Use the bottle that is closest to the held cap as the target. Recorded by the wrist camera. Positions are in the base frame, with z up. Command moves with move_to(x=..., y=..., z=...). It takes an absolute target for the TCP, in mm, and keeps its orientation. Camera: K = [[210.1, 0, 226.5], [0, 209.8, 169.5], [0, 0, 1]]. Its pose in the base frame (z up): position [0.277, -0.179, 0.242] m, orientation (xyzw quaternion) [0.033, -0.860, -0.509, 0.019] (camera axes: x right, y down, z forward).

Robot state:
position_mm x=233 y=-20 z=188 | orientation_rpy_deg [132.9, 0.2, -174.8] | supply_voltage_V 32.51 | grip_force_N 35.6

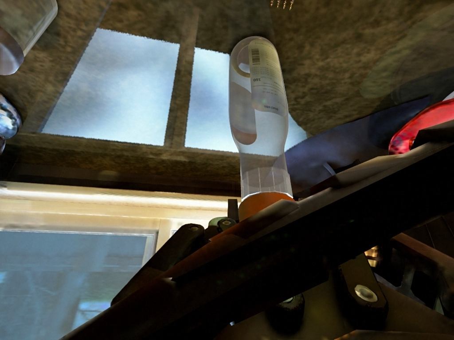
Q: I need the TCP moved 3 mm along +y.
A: move_to(x=233, y=-17, z=188)
